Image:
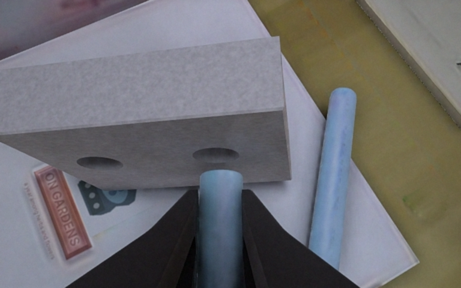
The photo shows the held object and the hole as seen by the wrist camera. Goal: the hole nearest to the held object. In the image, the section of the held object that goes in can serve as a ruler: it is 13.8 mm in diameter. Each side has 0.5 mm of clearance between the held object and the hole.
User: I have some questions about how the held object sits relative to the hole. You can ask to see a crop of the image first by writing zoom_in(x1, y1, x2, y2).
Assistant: zoom_in(130, 68, 350, 288)
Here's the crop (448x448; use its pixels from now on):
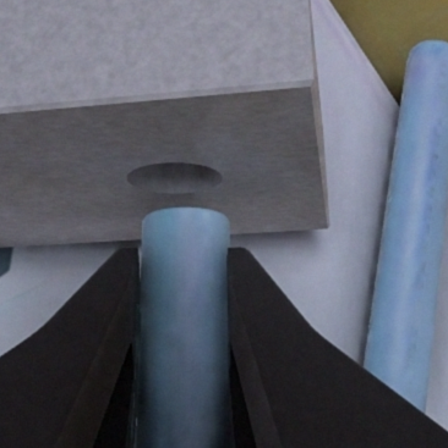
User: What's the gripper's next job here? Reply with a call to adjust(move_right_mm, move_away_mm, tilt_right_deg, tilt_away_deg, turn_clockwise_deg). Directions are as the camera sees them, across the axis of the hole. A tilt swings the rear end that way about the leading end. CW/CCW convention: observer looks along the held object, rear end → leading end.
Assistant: adjust(-1.8, -4.2, 1, 0, 0)
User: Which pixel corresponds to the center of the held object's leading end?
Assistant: (186, 219)
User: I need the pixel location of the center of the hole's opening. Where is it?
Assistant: (174, 178)
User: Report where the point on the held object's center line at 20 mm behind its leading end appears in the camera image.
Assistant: (185, 348)
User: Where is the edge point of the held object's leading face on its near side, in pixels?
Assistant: (186, 206)
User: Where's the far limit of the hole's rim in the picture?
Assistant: (175, 193)
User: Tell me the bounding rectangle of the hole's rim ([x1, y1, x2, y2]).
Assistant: [127, 162, 222, 193]
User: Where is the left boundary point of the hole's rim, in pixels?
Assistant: (126, 179)
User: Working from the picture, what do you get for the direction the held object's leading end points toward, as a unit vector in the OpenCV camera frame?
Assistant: [0.00, -0.93, 0.36]
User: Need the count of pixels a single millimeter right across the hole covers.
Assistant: 6.4
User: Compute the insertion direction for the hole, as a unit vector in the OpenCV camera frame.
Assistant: [-0.01, -0.94, 0.35]
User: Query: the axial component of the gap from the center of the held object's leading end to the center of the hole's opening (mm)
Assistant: 5.3
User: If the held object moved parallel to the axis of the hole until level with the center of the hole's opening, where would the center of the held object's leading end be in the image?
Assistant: (185, 187)
